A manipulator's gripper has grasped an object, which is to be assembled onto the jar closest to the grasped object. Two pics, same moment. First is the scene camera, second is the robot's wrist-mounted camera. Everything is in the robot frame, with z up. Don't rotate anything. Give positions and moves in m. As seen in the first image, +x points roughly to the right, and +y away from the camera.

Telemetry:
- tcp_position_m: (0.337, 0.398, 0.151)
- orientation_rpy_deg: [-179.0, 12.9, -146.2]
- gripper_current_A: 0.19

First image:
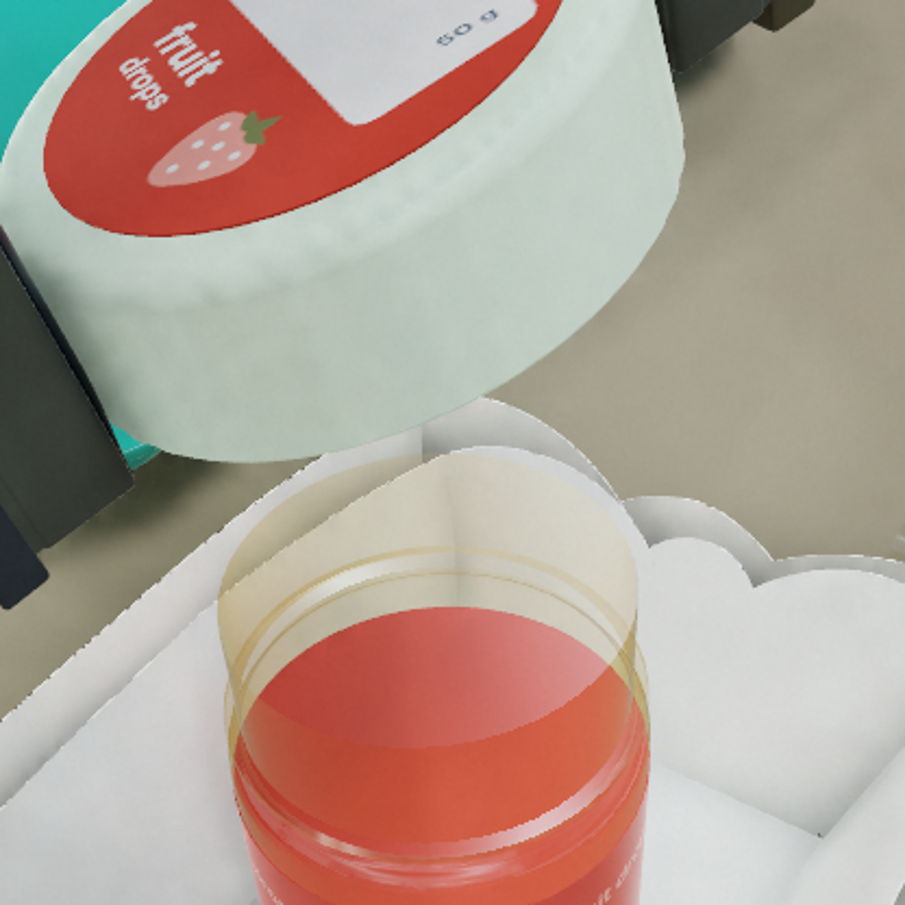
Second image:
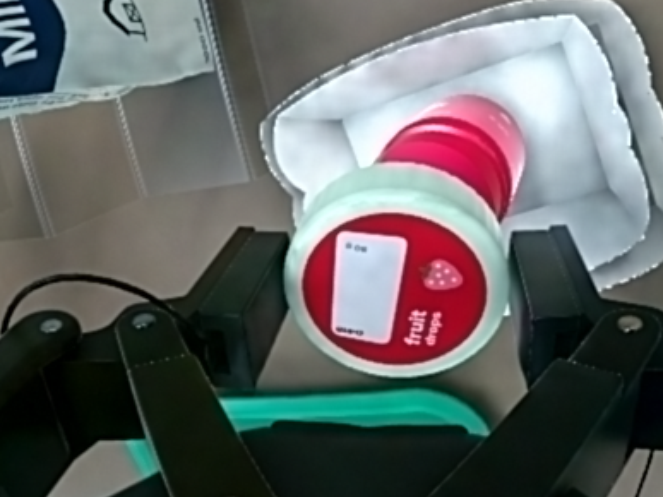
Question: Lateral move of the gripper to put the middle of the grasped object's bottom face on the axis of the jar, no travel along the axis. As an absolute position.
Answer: (0.339, 0.404, 0.151)
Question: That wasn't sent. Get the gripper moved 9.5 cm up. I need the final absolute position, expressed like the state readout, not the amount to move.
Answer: (0.337, 0.398, 0.246)
